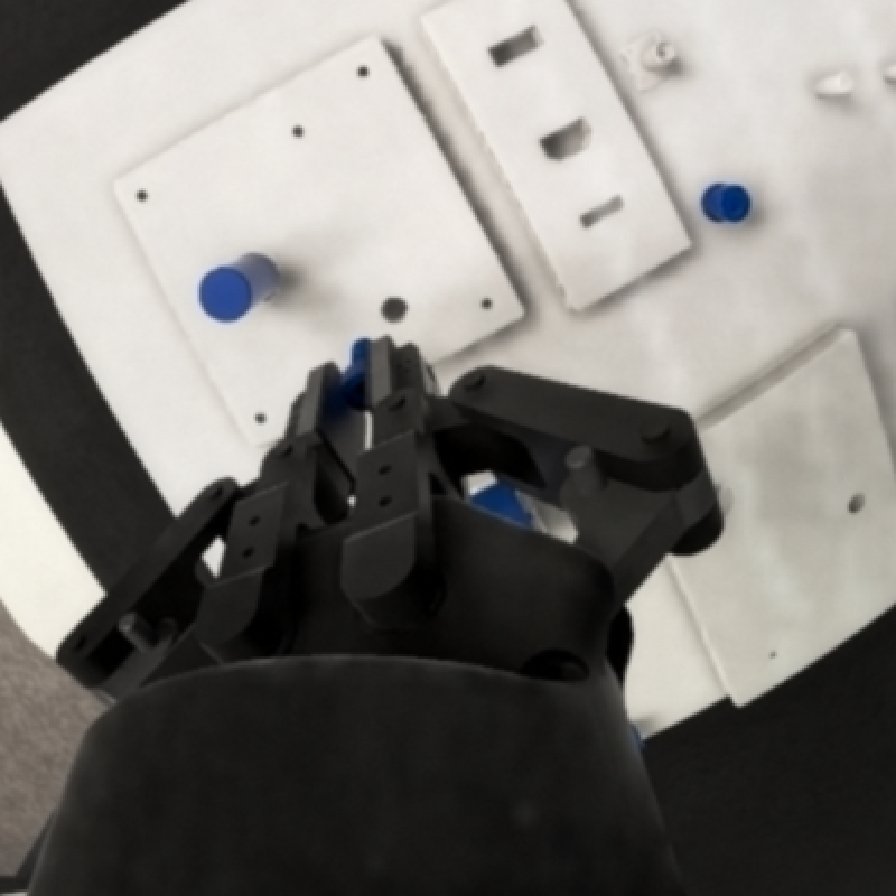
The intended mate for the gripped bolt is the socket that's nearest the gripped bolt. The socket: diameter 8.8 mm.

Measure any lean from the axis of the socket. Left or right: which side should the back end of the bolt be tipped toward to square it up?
Left

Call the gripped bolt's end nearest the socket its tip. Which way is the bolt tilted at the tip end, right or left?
Left

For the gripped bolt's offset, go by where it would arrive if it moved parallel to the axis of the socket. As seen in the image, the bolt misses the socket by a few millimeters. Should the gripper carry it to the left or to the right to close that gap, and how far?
To the right, 8.6 mm

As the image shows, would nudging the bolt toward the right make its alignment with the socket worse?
No

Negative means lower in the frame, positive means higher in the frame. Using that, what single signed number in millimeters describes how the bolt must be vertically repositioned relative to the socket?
+8.1 mm

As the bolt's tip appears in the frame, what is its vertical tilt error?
Tip tilted up
